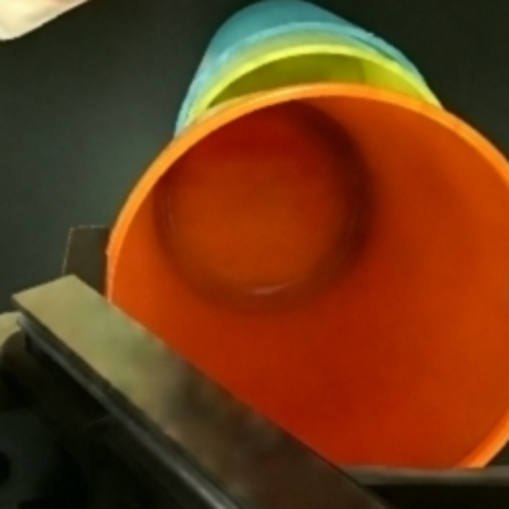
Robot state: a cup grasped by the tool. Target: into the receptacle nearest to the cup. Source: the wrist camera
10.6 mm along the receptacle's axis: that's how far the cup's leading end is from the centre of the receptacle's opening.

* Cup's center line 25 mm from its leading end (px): (275, 224)
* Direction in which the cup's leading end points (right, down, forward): [0.00, -0.12, 0.99]
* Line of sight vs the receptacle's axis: 25 deg
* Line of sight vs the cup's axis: 15 deg
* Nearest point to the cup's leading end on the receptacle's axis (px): (320, 199)
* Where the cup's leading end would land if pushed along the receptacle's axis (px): (257, 184)
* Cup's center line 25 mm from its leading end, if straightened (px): (269, 246)
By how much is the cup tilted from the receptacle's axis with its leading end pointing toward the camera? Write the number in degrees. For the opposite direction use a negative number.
-11
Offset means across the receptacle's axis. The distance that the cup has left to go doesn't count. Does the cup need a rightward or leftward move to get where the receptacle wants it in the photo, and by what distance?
Rightward, 15.0 mm
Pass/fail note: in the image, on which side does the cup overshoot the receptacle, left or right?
Left
